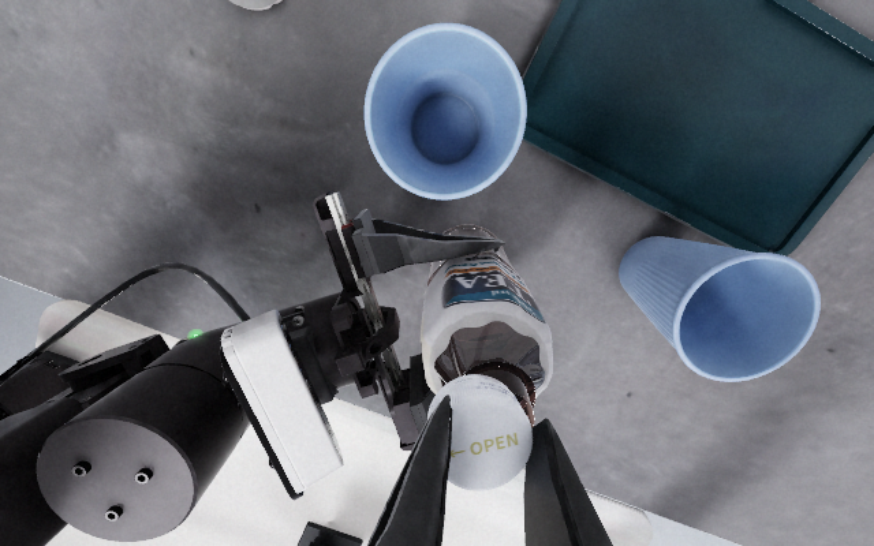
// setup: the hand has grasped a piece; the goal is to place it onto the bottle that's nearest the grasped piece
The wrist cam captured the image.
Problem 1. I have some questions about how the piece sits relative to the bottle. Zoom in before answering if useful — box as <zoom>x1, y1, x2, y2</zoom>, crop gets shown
<zoom>370, 320, 590, 540</zoom>
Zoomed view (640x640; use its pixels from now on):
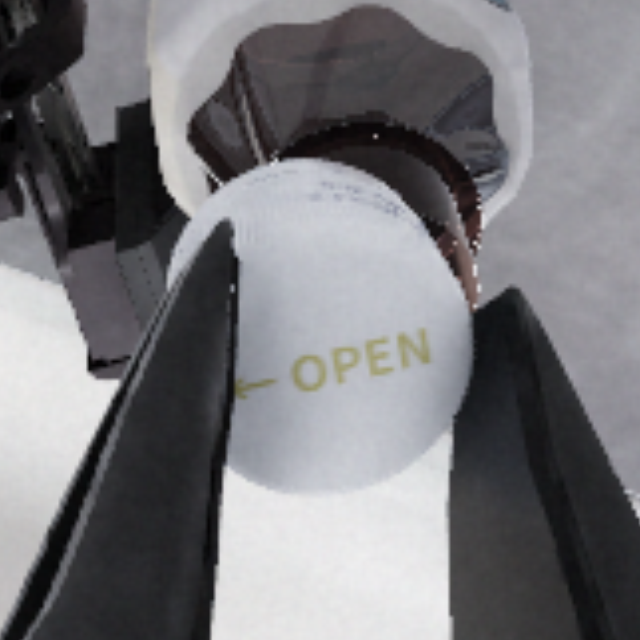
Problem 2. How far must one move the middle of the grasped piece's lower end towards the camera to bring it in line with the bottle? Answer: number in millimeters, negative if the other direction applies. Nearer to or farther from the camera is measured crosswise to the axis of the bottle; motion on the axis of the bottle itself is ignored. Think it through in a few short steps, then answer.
Leading end at (300, 286), bottle at (376, 295)
Gap along the axis ≈ 7.0 mm
Pushed straight on, it lands at (296, 246)
Its miss has a component of 58.7 px towards the camera
Scale that way ≈ 7.03 px/mm
Offset = 58.7 / 7.03 = 8.3 mm
Final answer: -8.3
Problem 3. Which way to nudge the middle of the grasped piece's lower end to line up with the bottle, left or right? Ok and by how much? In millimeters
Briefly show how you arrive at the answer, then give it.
Leading end at (300, 286), bottle at (376, 295)
Gap along the axis ≈ 7.0 mm
Pushed straight on, it lands at (296, 246)
Its miss has a component of 72.1 px left
Scale that way ≈ 8.47 px/mm
Offset = 72.1 / 8.47 = 8.5 mm
Final answer: Right, 8.5 mm
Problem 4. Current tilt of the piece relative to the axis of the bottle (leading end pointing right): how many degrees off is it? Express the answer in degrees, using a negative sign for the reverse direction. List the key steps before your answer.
Leading end at (300, 286)
10 mm back along its center line: (318, 335)
If it were straight, that would be at (307, 351)
The difference has a component of 13.7 px right
At about 9.77 px/mm, that's 13.7 / 9.77 = 1.4 mm
Its tail end leans asin(1.4 / 10) = 8° that way, so its leading end points left
Final answer: -8
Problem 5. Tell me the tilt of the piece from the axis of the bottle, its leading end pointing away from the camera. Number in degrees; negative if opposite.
9
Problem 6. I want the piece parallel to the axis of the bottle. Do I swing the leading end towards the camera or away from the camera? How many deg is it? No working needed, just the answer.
Towards, 9°
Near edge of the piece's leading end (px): (276, 161)
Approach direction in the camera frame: [0.02, -0.31, 0.95]
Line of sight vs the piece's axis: 30°
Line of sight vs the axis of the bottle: 40°
